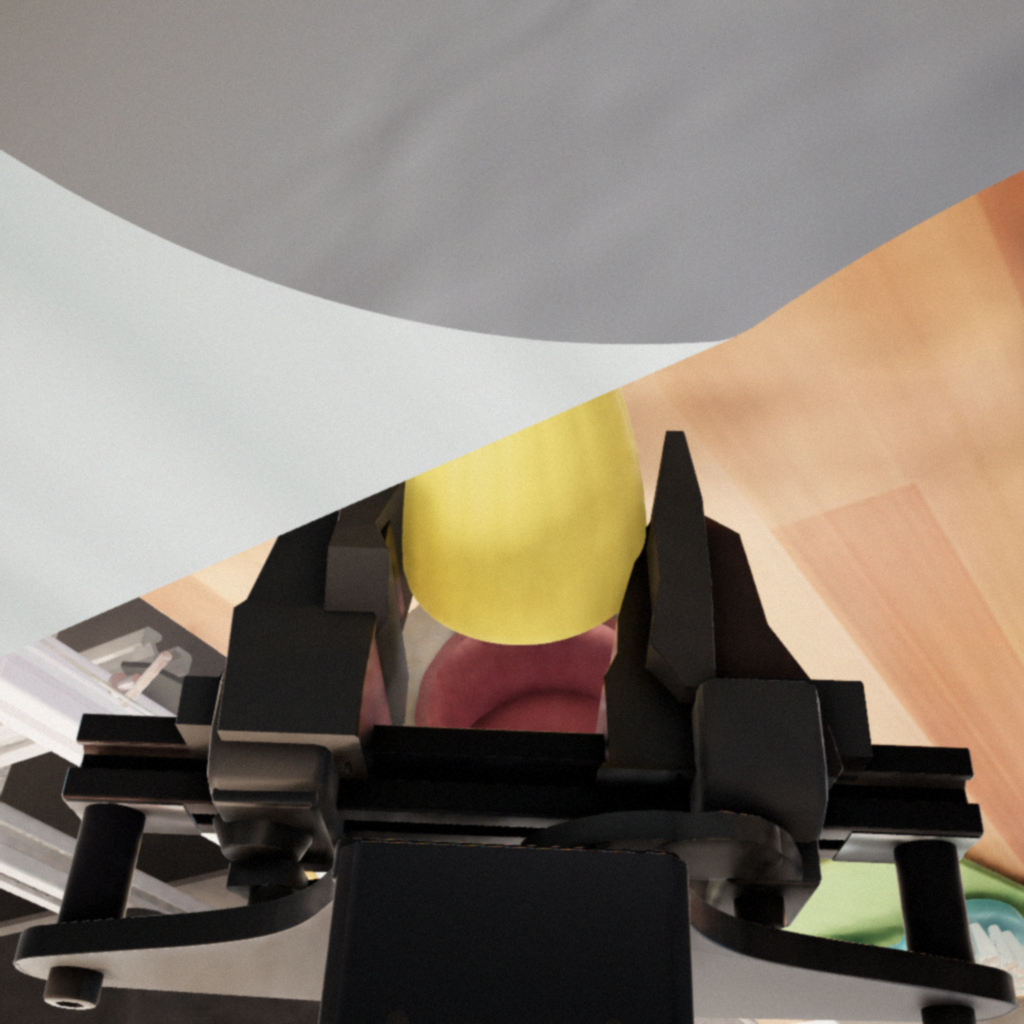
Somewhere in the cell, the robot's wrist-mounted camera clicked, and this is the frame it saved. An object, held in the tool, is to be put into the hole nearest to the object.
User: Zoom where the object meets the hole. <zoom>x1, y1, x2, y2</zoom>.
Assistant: <zoom>200, 310, 830, 940</zoom>
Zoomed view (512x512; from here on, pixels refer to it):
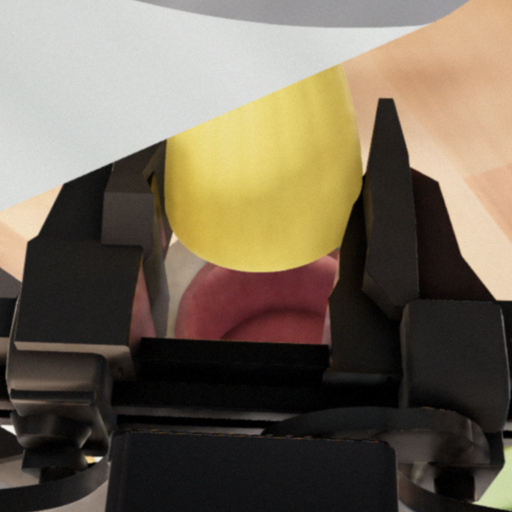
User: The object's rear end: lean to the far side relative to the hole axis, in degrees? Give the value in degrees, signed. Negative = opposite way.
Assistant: 10
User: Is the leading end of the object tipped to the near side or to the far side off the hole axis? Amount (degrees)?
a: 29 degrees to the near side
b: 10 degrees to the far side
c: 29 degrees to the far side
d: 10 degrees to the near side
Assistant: d
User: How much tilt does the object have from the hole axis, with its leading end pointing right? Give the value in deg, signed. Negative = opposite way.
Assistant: -1
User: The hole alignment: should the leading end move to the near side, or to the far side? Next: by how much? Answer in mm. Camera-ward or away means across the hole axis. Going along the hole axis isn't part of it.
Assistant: Near side, 3.8 mm
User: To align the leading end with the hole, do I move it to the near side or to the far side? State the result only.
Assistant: Near side
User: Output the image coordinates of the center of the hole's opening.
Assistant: [278, 321]
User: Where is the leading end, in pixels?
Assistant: [265, 208]
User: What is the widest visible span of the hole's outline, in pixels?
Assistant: 188 px
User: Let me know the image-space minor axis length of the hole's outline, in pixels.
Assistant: 163 px
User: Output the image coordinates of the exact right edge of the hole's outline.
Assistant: [371, 312]
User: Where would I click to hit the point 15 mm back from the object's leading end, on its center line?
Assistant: [260, 135]
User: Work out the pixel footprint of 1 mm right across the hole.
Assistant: 5.6
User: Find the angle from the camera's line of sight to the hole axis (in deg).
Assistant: 30 degrees
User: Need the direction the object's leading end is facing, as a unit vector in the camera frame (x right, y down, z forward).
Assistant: [0.06, 0.76, 0.65]
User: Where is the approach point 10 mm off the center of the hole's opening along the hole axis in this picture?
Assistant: [275, 291]
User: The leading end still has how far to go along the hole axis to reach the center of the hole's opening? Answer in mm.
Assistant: 28.6 mm
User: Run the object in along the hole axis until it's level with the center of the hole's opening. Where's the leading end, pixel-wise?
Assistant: [274, 303]
